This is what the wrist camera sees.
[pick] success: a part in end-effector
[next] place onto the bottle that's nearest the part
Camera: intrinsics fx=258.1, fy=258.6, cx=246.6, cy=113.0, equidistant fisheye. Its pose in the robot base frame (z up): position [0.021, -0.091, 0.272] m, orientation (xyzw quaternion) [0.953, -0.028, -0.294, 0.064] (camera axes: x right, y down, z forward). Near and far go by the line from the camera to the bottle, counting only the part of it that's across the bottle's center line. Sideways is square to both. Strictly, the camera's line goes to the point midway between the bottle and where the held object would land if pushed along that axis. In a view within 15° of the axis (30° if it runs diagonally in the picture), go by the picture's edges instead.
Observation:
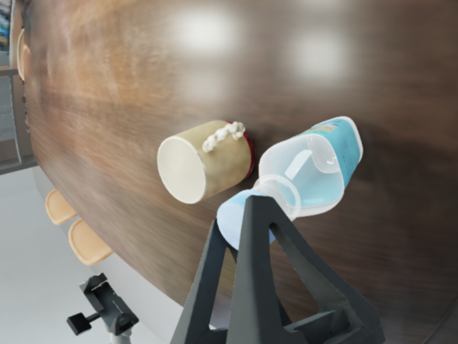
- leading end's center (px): (257,215)
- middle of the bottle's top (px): (261,212)
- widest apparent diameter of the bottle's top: 49 px
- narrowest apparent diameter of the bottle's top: 37 px
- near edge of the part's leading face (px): (274,201)
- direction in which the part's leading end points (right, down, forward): [0.59, -0.18, 0.79]
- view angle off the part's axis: 47°
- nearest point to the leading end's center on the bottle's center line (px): (256,215)
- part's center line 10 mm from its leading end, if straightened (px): (246,224)
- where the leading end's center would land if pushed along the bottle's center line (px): (262,211)
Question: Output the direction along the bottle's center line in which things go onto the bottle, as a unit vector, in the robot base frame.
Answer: [0.00, 0.00, -1.00]
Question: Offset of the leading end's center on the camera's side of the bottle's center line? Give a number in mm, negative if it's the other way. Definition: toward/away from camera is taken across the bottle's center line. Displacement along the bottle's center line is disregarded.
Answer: 0.8
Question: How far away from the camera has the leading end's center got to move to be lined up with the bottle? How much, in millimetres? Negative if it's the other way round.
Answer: 0.8
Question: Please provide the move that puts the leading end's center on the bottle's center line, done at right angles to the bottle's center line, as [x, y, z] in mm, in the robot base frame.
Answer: [-0.7, -0.5, 0.0]
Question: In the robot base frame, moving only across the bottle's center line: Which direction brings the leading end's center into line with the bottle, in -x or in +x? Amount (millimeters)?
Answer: 0.7 mm -x
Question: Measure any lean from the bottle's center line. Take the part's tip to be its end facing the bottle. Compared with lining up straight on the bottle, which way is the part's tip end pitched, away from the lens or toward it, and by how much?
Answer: Toward the lens, 4°
